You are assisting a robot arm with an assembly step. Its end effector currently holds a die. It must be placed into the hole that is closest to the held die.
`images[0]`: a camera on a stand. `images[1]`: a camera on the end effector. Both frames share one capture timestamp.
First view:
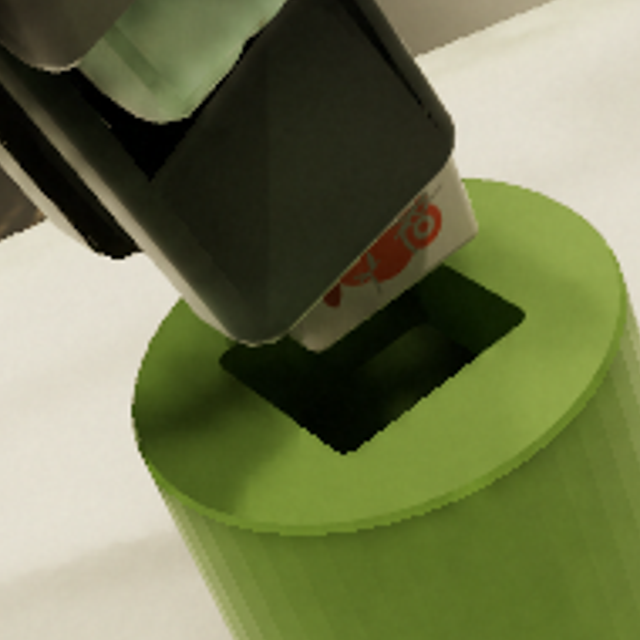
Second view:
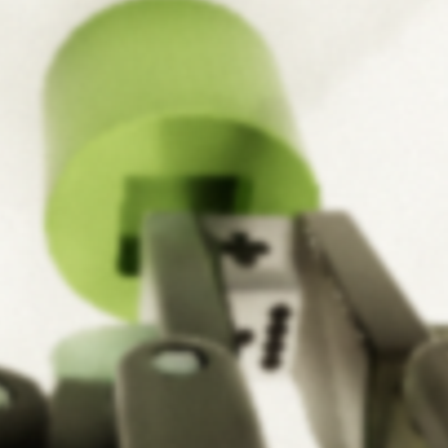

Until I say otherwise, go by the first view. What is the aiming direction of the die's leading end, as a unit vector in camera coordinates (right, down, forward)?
[0.38, 0.73, 0.57]
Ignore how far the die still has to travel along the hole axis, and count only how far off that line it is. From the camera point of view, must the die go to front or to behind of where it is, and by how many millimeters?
To front, 6.5 mm
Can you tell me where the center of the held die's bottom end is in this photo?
[342, 260]
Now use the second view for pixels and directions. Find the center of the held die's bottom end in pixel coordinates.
[226, 259]
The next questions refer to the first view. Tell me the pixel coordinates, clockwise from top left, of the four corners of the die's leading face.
[205, 282], [364, 167], [488, 236], [319, 362]
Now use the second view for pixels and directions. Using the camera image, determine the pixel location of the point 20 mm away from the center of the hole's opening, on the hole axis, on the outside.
[200, 327]
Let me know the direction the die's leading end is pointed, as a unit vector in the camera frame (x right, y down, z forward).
[0.02, -0.51, 0.86]
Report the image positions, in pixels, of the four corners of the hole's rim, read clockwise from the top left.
[124, 174], [254, 177], [239, 279], [115, 276]
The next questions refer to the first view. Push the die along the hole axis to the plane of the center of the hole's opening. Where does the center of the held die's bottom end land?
[353, 286]
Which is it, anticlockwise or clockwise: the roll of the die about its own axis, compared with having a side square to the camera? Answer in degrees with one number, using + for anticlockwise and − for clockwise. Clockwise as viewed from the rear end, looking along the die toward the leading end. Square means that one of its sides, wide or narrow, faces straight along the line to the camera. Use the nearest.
+23
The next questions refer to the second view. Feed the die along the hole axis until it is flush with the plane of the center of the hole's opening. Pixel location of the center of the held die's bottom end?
[223, 246]
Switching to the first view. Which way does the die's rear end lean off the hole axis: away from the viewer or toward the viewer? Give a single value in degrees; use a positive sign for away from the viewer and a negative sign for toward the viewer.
0
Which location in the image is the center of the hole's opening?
[367, 338]
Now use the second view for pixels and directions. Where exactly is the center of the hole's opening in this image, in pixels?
[183, 228]
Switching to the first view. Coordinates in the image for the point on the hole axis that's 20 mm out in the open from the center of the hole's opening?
[282, 126]
